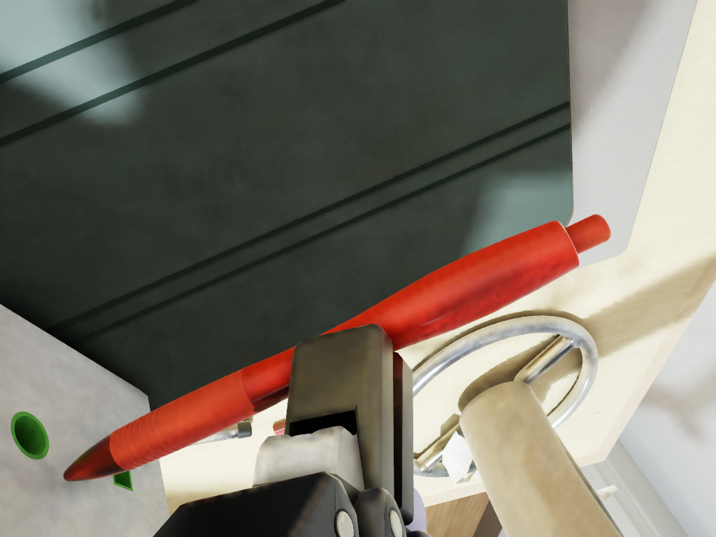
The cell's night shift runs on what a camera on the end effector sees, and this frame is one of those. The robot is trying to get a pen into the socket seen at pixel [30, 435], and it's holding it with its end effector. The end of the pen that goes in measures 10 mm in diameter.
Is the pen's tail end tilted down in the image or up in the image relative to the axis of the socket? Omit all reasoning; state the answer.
Down

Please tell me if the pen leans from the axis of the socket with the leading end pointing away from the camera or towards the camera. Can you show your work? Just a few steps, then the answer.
Leading end at (66, 476)
50 mm back along its center line: (233, 398)
If it were straight, that would be at (237, 384)
The difference has a component of 8.5 px towards the camera
At about 1.27 px/mm, that's 8.5 / 1.27 = 6.7 mm
Its tail end leans asin(6.7 / 50) = 8° that way, so its leading end points away from the camera
Answer: Away

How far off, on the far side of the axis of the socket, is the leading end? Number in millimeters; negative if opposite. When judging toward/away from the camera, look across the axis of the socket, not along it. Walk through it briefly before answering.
Leading end at (66, 476), socket at (30, 435)
Gap along the axis ≈ 2.9 mm
Pushed straight in, it lands at (57, 481)
Its miss has a component of 2.3 px away from the camera
Scale that way ≈ 2.45 px/mm
Offset = 2.3 / 2.45 = 0.9 mm
Answer: 0.9
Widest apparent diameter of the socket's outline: 43 px
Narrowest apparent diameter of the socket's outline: 27 px
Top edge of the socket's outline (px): (20, 416)
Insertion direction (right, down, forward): [-0.88, 0.48, 0.04]
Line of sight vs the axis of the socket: 57°
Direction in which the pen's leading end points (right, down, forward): [-0.88, 0.43, 0.18]
